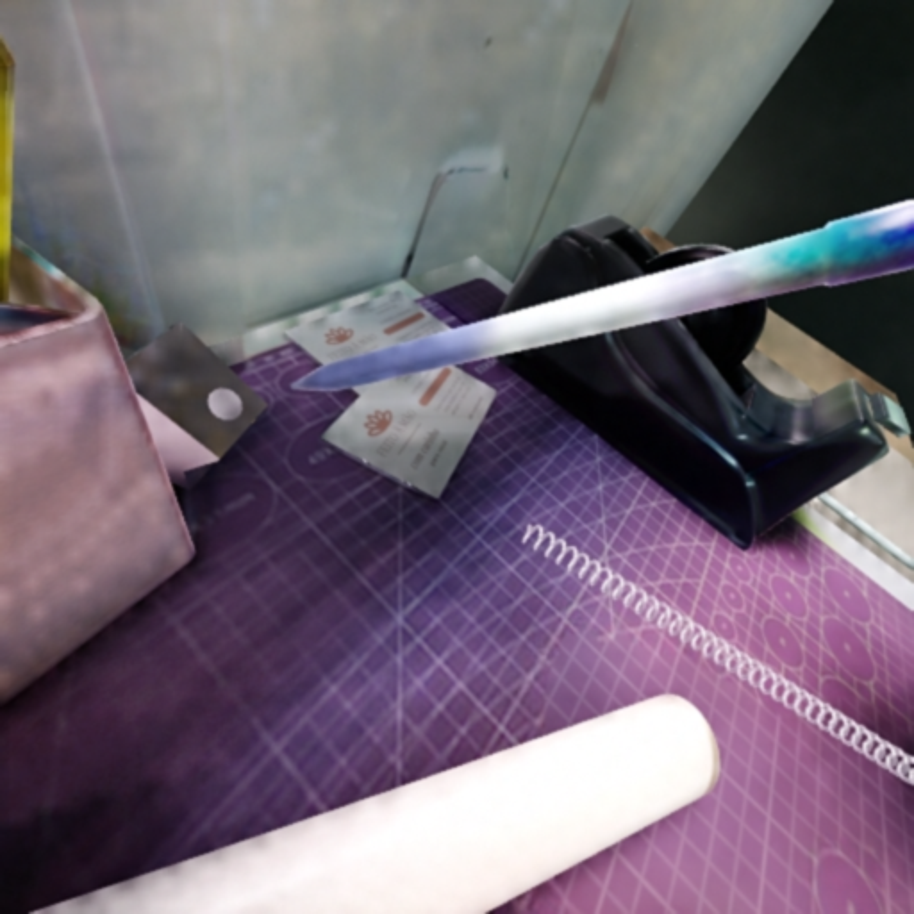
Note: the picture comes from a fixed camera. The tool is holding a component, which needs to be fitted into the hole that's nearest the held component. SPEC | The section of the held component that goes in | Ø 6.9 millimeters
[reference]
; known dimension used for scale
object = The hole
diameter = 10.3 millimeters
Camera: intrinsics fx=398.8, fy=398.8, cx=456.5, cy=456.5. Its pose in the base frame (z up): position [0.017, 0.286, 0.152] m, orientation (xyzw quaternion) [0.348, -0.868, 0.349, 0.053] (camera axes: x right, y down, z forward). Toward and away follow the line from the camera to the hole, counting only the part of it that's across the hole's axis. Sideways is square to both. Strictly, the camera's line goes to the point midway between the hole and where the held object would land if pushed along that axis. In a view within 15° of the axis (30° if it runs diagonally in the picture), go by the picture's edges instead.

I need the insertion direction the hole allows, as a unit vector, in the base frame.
[0.60, 0.17, -0.78]
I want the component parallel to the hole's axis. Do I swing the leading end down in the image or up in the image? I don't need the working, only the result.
down
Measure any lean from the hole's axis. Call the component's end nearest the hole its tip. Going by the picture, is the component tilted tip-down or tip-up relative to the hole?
tip-up
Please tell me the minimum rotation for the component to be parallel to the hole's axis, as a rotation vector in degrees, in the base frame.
[-2, 6, 0]
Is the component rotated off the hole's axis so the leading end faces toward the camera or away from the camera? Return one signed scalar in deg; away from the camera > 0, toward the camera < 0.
-1
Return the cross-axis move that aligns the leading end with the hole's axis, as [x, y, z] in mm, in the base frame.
[2.7, -0.4, 2.0]
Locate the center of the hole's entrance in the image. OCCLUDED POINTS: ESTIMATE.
[225, 404]
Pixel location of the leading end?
[293, 386]
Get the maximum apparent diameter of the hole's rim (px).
36
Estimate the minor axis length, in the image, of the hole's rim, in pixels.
30
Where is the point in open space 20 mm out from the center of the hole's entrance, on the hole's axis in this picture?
[258, 388]
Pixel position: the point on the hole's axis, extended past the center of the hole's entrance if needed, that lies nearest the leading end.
[287, 374]
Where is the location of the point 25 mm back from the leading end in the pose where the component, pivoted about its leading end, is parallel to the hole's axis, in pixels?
[354, 359]
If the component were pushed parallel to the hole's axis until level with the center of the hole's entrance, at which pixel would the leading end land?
[230, 414]
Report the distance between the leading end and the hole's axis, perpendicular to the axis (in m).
0.0034
